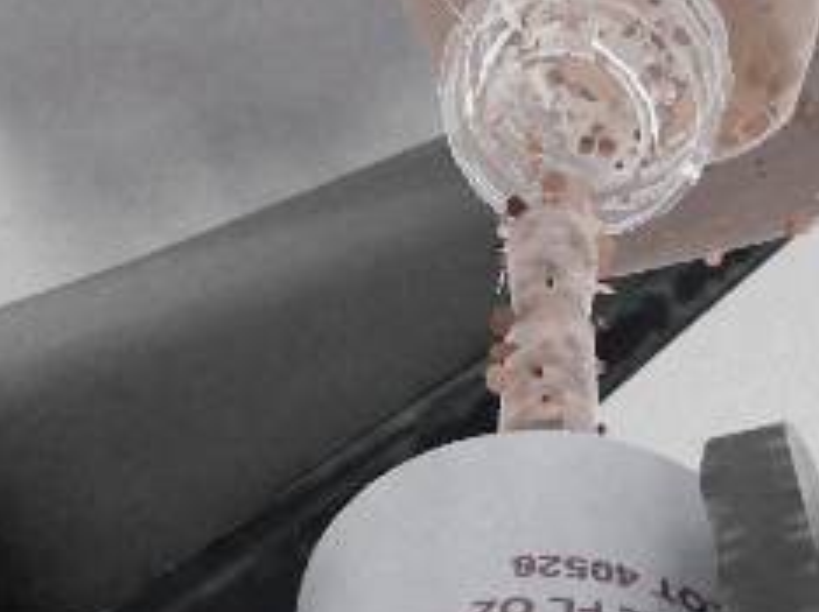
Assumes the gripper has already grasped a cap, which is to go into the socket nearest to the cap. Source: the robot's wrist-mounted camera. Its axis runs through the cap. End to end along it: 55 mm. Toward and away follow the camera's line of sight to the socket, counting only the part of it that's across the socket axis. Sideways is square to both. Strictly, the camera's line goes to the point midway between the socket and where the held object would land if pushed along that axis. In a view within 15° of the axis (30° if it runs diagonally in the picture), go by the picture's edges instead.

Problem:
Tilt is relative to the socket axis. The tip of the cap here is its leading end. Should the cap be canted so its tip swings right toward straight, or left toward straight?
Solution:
Right
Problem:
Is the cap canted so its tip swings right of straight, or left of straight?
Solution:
Left
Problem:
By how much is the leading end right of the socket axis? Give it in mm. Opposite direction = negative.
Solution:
0.8
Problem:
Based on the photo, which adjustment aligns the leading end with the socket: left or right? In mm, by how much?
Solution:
Left, 0.8 mm
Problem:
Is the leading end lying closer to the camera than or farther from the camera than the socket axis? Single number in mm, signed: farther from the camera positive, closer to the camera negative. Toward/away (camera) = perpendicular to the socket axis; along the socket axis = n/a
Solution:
0.0
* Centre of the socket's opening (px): [564, 128]
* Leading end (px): [552, 202]
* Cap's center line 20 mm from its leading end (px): [545, 514]
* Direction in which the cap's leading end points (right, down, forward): [0.04, -0.56, 0.83]
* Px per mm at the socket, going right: 24.0
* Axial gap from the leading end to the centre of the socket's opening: 5.9 mm
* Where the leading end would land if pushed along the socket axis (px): [581, 136]
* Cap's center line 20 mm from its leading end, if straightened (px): [425, 493]
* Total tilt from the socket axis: 11°
